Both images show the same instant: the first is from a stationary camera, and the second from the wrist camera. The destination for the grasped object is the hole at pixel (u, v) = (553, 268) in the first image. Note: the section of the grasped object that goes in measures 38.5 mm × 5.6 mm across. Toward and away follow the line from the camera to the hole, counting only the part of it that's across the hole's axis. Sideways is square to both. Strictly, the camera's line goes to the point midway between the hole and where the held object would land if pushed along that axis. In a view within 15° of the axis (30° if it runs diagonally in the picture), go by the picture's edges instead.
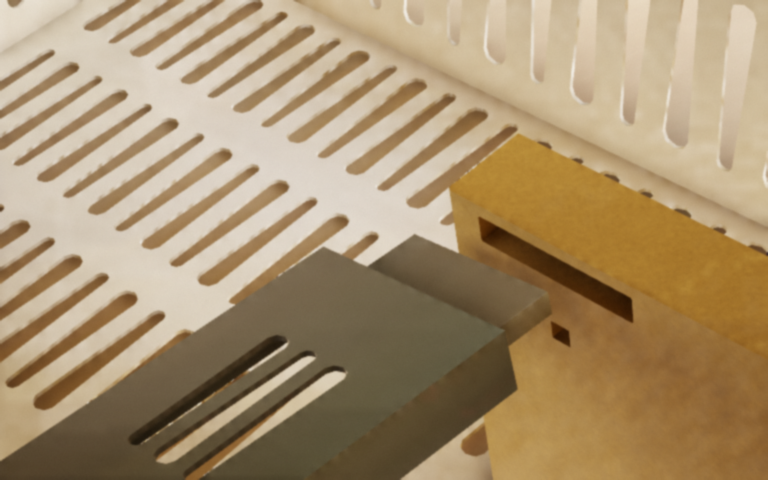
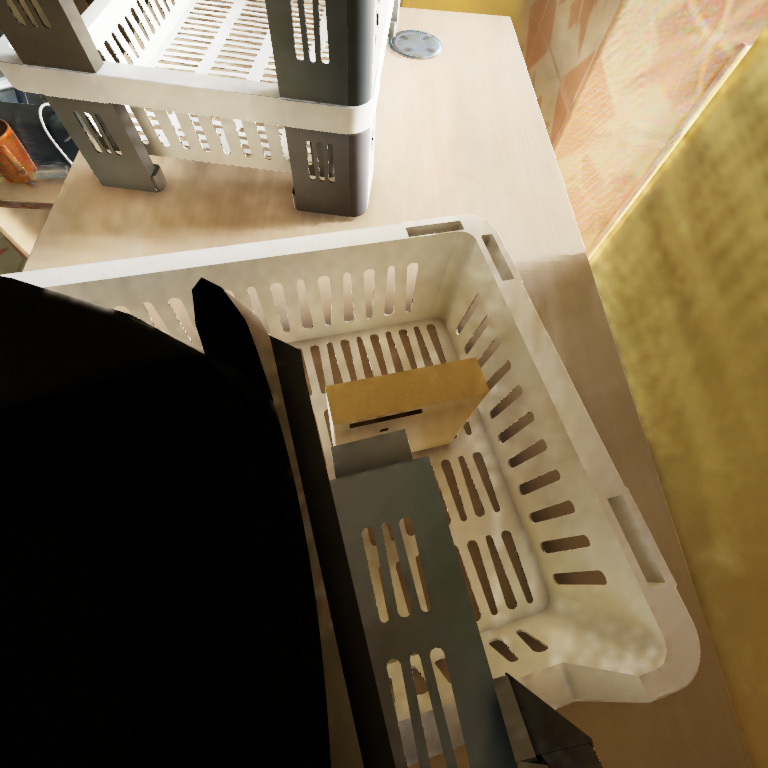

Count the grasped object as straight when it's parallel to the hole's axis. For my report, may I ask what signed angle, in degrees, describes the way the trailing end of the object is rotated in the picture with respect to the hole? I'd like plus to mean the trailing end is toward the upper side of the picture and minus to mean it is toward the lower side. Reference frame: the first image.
+3°
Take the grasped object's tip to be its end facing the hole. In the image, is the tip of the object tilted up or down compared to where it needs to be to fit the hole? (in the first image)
down
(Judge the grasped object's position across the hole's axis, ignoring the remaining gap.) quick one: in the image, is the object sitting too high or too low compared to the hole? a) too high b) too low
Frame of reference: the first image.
a
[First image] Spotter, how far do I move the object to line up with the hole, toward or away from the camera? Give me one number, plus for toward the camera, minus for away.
+8.5 mm
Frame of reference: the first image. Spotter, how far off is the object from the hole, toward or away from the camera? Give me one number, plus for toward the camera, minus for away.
-8.5 mm
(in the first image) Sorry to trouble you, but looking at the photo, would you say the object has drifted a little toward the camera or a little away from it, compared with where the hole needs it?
away
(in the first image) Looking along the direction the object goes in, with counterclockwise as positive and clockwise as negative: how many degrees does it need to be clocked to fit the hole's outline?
-9°
